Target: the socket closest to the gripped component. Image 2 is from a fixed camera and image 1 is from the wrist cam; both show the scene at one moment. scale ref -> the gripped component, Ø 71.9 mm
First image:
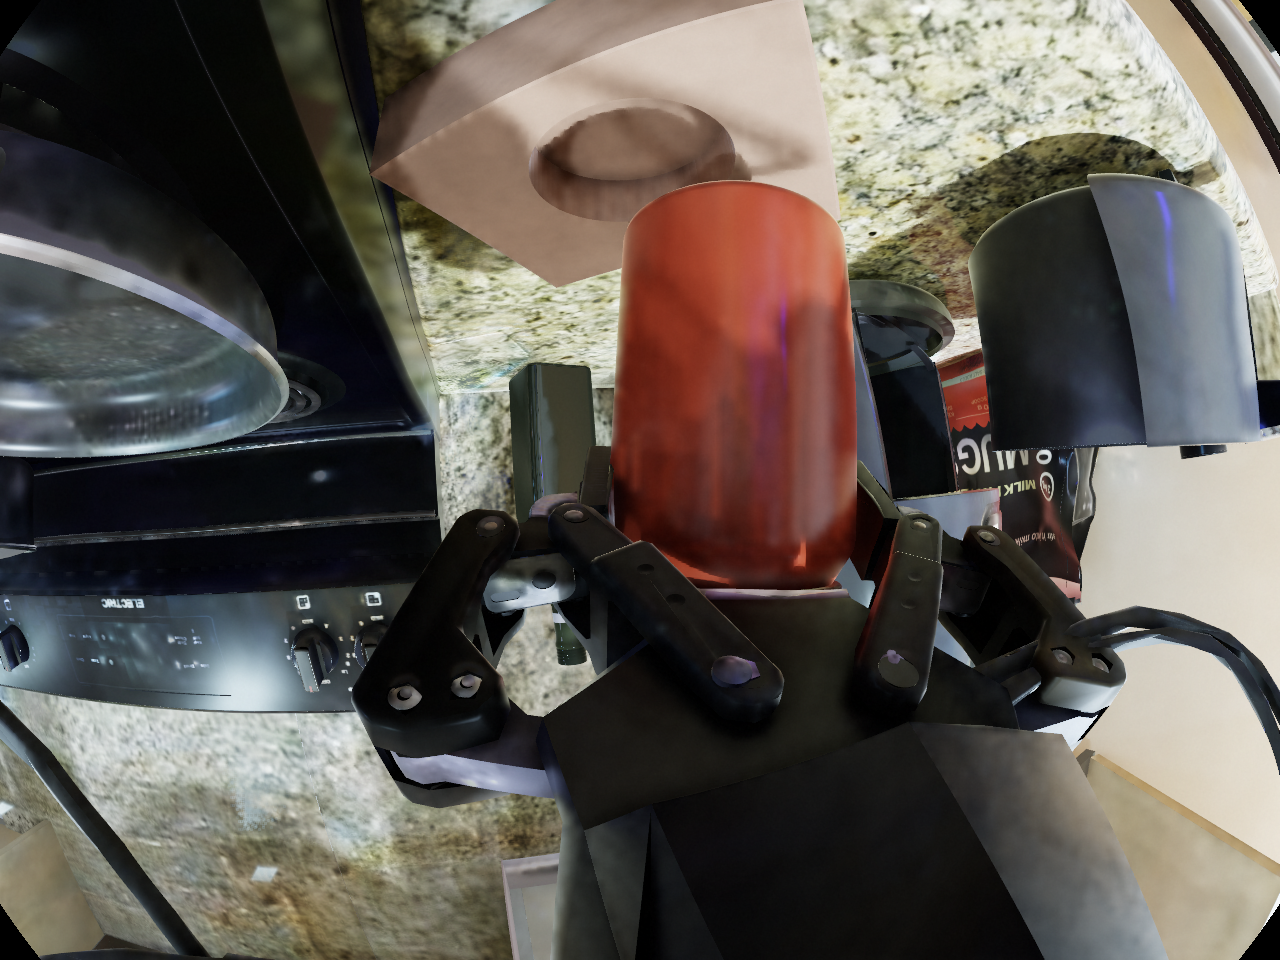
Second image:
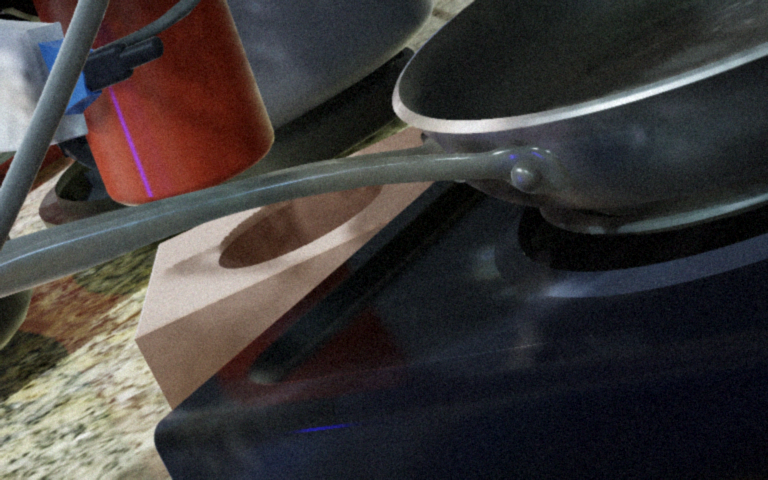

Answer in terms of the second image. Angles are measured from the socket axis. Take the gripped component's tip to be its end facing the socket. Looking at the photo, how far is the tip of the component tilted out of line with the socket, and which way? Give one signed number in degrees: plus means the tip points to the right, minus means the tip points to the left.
-7°

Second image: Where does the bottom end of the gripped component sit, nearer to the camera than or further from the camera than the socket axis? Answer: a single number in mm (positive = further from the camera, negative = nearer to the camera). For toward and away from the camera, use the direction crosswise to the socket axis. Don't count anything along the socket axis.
10.5

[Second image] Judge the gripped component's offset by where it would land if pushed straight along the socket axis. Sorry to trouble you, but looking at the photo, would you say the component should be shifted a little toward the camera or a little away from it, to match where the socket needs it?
toward

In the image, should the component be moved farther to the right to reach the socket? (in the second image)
Yes

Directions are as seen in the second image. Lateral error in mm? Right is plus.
-29.0 mm

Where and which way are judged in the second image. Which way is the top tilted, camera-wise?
Toward the camera.
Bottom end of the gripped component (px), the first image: (734, 238)
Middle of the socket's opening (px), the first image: (632, 168)
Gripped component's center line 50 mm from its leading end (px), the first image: (735, 382)
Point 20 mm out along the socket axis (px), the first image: (637, 211)
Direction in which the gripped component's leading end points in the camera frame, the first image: [0.04, -1.00, 0.08]
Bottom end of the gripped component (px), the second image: (194, 171)
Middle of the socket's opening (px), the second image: (300, 222)
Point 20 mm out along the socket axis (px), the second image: (278, 179)
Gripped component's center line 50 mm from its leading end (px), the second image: (152, 58)
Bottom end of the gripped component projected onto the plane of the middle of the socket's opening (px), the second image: (234, 249)
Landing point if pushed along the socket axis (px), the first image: (717, 154)
